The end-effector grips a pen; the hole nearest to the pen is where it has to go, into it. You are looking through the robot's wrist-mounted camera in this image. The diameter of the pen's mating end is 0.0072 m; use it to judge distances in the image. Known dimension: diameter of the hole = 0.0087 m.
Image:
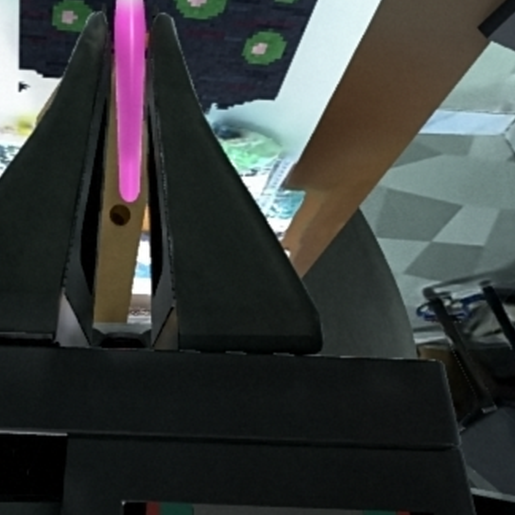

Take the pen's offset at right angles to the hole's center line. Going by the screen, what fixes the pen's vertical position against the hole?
Bring it lower
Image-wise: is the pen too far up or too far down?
Too far up
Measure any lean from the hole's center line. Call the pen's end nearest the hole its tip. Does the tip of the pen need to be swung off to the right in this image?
No.
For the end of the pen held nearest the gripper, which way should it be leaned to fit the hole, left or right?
right
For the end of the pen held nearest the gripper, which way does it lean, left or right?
left
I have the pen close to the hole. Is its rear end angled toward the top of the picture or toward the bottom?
Top
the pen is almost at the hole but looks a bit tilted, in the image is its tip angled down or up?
its tip is angled down.
